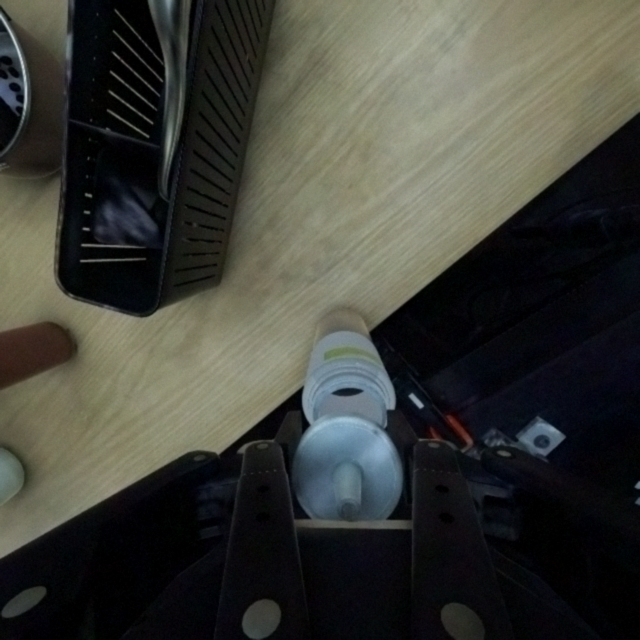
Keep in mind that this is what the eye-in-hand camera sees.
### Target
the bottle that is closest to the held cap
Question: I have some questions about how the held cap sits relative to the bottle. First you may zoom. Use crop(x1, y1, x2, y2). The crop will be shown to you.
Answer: crop(200, 320, 520, 640)
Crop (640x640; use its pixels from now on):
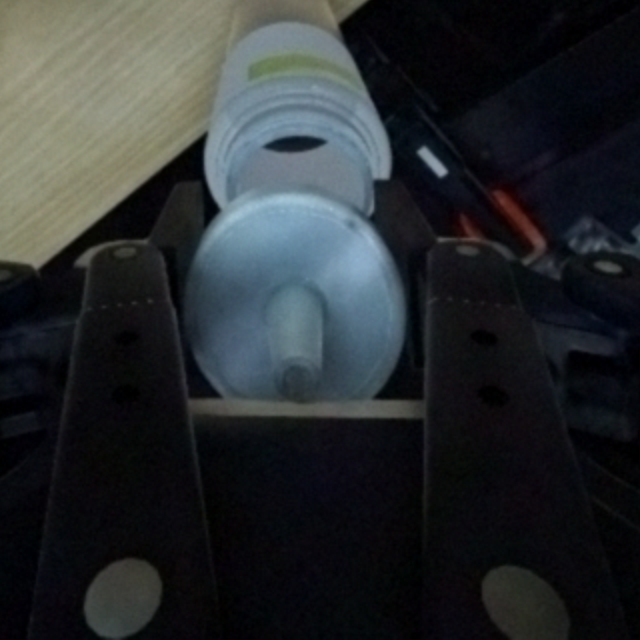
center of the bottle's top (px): [300, 194]
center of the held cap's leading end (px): [292, 287]
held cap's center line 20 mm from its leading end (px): [295, 334]
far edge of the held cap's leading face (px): [301, 397]
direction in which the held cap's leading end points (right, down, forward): [0.07, 0.12, 0.99]
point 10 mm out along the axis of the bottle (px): [302, 220]
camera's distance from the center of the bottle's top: 14.3 cm
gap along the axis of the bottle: 25.1 mm
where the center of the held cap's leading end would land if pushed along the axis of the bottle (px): [287, 211]
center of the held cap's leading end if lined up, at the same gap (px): [307, 267]
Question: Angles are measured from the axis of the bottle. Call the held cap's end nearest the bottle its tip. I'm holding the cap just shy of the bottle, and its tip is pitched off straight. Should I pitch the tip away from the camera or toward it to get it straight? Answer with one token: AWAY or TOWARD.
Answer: TOWARD
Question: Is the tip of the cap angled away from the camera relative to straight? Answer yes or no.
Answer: yes
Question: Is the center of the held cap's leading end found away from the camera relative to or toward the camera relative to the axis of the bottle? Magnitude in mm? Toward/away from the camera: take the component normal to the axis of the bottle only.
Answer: 4.3 mm away
